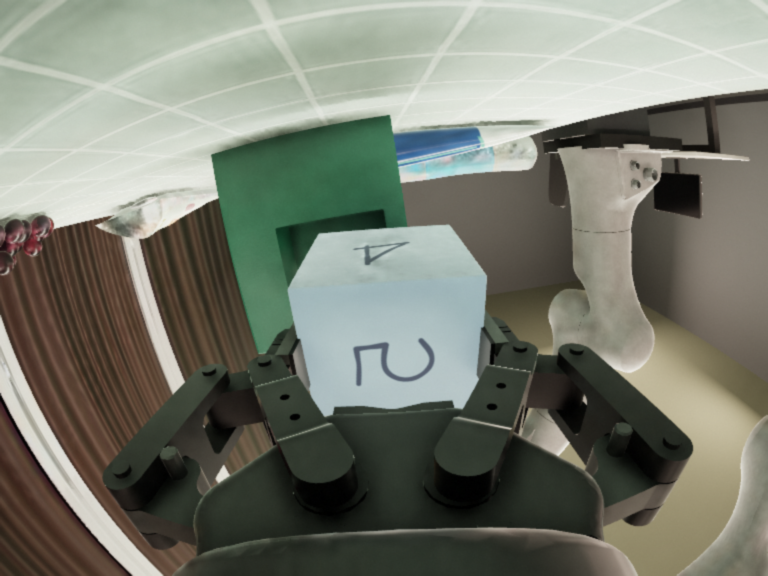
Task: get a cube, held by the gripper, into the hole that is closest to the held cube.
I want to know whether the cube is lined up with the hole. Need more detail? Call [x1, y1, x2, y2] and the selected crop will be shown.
[270, 110, 680, 520]
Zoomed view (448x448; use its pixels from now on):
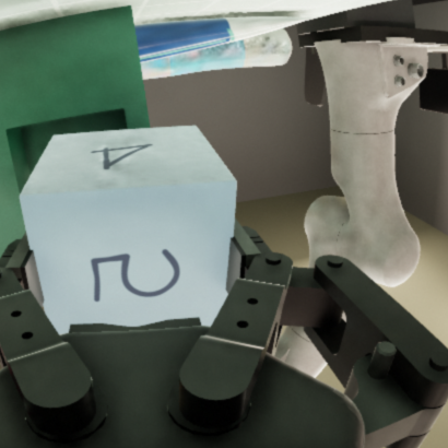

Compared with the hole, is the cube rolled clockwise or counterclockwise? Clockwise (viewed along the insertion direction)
clockwise

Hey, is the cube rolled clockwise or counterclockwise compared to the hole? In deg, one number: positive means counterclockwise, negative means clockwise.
-5

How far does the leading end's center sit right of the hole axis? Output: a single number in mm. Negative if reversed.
32

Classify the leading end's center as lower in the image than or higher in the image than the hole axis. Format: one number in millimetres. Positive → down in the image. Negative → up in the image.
1

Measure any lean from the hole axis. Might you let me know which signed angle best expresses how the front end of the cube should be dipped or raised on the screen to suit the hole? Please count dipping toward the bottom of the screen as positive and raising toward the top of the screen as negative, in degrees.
+7°

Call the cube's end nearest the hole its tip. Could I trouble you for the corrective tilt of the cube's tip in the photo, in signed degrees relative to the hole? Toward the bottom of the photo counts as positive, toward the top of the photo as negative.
+7°

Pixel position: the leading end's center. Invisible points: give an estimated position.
(129, 194)

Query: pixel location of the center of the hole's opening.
(74, 176)

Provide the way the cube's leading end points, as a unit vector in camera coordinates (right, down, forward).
[-0.01, -0.41, 0.91]

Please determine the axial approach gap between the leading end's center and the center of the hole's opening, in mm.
33 mm

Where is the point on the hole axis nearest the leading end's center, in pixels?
(67, 192)

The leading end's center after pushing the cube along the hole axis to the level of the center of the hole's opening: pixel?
(127, 178)
